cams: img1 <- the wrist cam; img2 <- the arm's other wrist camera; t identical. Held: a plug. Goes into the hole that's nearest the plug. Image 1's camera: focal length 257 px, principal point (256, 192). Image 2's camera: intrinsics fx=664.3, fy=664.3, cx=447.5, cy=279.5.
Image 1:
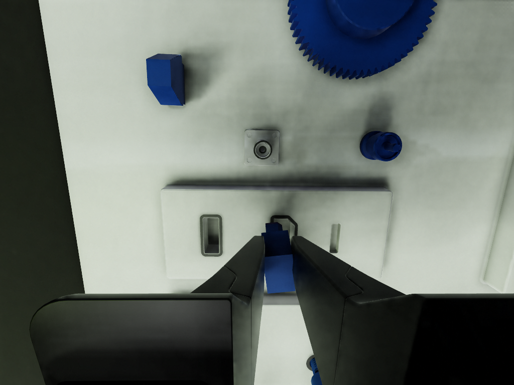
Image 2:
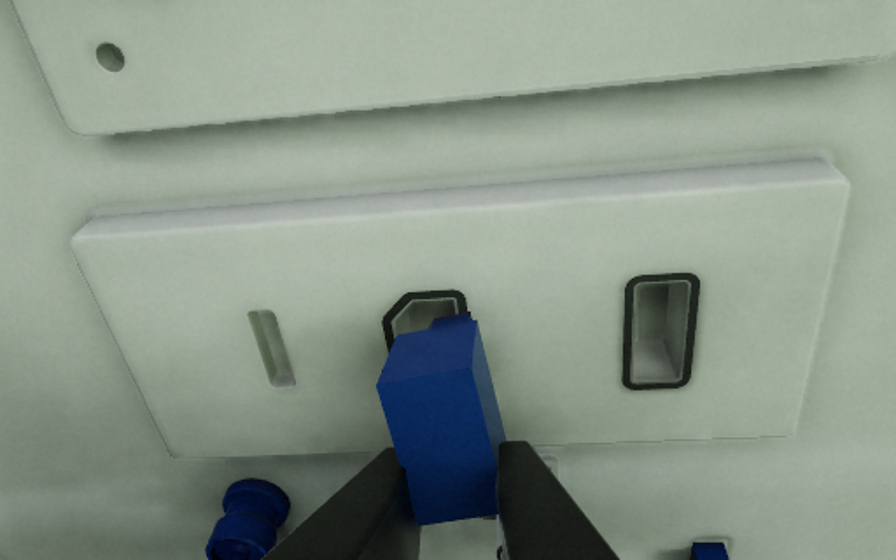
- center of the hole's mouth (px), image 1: (283, 235)
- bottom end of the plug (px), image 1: (274, 235)
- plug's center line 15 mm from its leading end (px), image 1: (277, 256)
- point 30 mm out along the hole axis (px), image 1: (291, 265)
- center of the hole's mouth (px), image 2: (431, 349)
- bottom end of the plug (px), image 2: (457, 362)
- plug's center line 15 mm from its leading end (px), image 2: (450, 407)
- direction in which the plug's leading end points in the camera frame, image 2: [0.08, -0.30, 0.95]
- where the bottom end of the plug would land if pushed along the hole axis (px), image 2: (458, 352)
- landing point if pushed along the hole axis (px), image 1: (274, 233)

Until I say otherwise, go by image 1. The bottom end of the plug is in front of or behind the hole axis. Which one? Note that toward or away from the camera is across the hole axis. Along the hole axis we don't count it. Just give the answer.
in front

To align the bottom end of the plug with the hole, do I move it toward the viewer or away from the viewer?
away

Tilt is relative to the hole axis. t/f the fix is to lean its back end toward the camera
true

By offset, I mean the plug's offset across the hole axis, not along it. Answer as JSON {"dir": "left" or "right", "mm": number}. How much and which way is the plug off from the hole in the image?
{"dir": "left", "mm": 4}

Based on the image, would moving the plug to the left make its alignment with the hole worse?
Yes

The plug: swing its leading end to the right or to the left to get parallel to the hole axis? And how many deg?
4° left

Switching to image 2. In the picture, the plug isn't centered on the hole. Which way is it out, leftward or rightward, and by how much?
Rightward, 5 mm

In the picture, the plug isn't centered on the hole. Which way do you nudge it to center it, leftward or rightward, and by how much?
Leftward, 5 mm
